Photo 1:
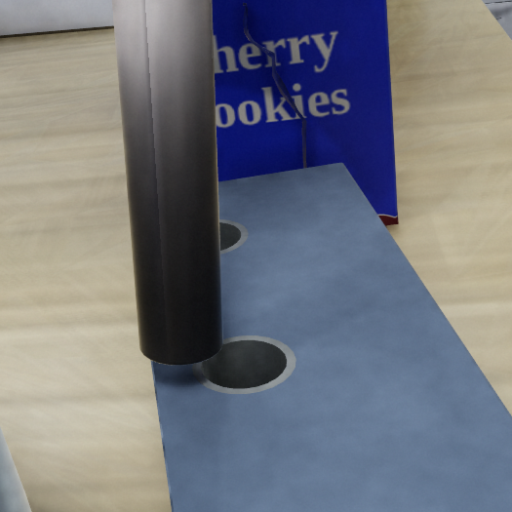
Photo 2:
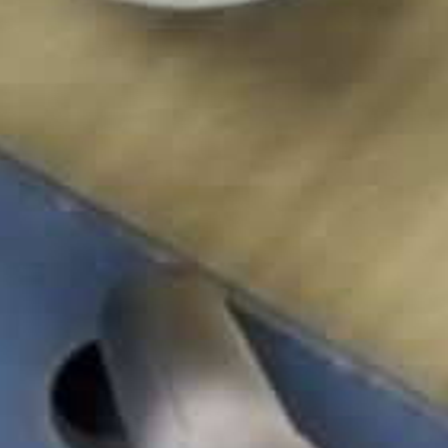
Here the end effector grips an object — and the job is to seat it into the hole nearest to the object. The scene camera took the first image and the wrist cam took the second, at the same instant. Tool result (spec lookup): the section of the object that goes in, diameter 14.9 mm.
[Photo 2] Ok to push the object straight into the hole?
Not yet. Tilt the object's tail end 3° left and 7° up in the image, pivoting on its leading end. Shift the object 4.8 mm left and 9.7 mm down in the image. Then slide it straight in.
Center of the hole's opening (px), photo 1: [243, 363]
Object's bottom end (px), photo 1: [181, 347]
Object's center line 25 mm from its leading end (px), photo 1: [173, 213]
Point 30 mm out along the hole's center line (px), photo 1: [229, 213]
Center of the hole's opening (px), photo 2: [116, 402]
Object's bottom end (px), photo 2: [162, 327]
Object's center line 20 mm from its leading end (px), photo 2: [182, 374]
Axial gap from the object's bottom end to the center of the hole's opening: 6.0 mm
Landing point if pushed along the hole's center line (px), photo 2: [159, 319]
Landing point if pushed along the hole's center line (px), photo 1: [185, 374]
